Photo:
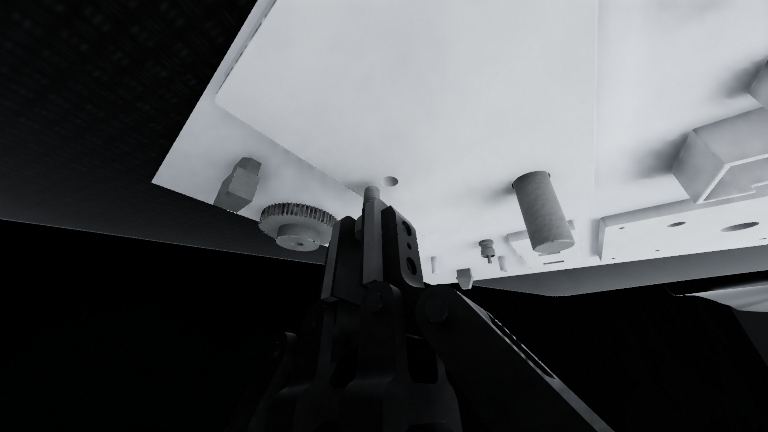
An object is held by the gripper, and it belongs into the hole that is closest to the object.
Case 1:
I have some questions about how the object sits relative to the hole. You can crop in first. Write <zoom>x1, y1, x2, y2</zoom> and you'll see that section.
<zoom>330, 140, 430, 240</zoom>
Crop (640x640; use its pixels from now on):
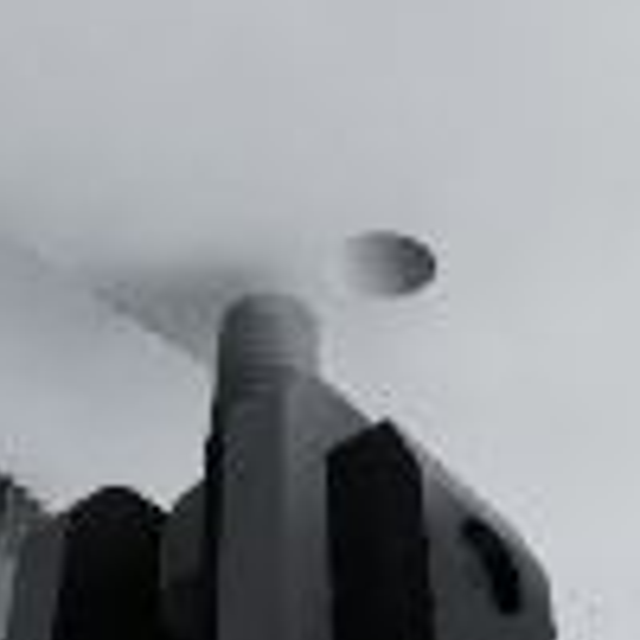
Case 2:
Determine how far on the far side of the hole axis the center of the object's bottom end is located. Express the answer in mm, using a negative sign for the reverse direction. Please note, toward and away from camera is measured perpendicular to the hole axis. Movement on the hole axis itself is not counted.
1.2
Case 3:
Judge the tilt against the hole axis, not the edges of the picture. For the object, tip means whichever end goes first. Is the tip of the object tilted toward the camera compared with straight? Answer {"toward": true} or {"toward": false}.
{"toward": false}
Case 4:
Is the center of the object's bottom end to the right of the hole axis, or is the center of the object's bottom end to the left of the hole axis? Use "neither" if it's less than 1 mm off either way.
Left
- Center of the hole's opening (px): [380, 268]
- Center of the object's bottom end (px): [270, 328]
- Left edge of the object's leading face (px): [220, 326]
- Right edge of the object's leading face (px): [319, 330]
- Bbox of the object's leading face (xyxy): [221, 292, 319, 362]
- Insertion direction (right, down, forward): [0.02, -0.88, 0.47]
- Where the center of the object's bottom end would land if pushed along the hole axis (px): [273, 273]
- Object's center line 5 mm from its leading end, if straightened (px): [267, 381]
